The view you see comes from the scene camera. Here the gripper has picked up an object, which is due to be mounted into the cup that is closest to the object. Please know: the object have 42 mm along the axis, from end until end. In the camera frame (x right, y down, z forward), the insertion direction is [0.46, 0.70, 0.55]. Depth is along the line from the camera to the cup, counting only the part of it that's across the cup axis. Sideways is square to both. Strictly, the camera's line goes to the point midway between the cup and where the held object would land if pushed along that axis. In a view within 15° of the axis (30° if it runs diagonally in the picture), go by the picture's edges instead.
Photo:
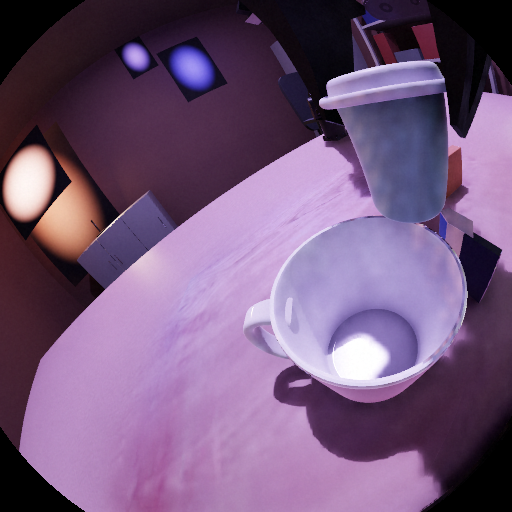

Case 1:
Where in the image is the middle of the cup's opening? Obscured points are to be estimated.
(364, 277)

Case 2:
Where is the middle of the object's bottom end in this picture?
(409, 202)

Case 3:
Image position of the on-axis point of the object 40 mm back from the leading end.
(381, 74)

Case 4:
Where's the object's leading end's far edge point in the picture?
(403, 185)

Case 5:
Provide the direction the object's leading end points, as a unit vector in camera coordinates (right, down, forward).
[0.45, 0.70, 0.55]

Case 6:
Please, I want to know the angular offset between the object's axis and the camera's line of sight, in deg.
58 deg

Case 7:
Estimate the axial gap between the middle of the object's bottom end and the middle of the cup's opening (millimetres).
22 mm

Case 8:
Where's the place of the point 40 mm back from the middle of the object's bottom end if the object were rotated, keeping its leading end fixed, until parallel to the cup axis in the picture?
(380, 74)

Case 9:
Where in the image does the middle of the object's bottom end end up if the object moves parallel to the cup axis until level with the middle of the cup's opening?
(410, 251)

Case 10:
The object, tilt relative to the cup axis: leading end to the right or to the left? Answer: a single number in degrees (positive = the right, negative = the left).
0

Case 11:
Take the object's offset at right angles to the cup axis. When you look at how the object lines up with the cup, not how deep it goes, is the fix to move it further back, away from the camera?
No
